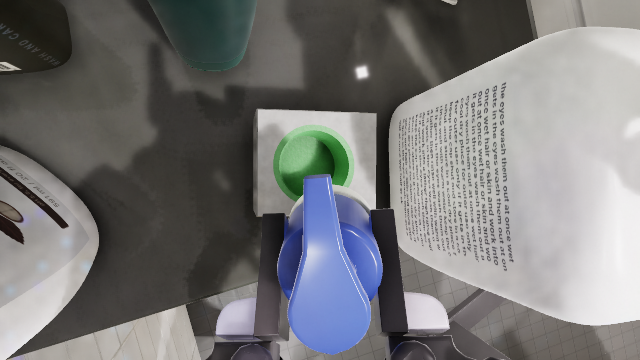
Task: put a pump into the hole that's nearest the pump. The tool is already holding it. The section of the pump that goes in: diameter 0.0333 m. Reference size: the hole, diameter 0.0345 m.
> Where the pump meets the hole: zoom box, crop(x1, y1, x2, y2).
crop(130, 40, 450, 360)
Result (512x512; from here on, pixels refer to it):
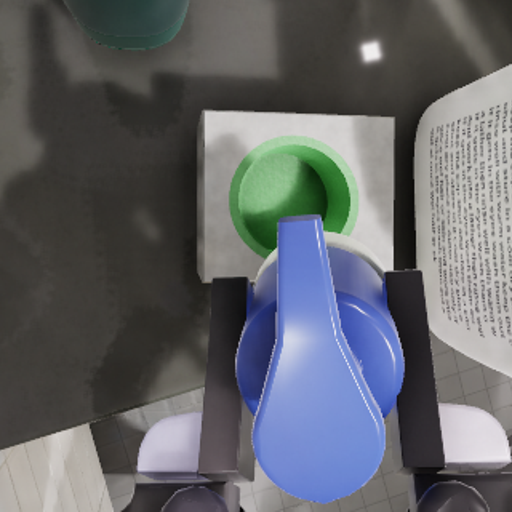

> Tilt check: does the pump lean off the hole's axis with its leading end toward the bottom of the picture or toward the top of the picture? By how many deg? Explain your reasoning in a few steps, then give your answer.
Leading end at (323, 295)
50 mm back along its center line: (322, 402)
If it were straight, that would be at (396, 335)
The difference has a component of 67.0 px toward the bottom of the picture
At about 6.1 px/mm, that's 67.0 / 6.1 = 11.0 mm
Its back end leans asin(11.0 / 50) = 13° that way, so its leading end points toward the top of the picture
Answer: 13° up

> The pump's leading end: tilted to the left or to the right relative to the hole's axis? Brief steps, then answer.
Leading end at (323, 295)
50 mm back along its center line: (322, 402)
If it were straight, that would be at (396, 335)
The difference has a component of 69.3 px to the left
At about 5.89 px/mm, that's 69.3 / 5.89 = 11.8 mm
Its back end leans asin(11.8 / 50) = 14° that way, so its leading end points to the right
Answer: right

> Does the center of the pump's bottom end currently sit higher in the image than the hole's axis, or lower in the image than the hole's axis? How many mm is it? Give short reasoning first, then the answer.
Leading end at (323, 295), hole at (295, 200)
Gap along the axis ≈ 39.4 mm
Pushed straight in, it lands at (292, 278)
Its miss has a component of 77.6 px toward the bottom of the picture
Scale that way ≈ 3.29 px/mm
Offset = 77.6 / 3.29 = 23.6 mm
Answer: 23.6 mm lower

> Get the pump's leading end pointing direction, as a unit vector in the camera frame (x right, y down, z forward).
[0.03, -0.24, 0.97]

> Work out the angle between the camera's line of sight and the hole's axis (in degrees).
11

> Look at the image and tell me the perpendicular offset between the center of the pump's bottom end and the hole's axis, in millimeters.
23.6
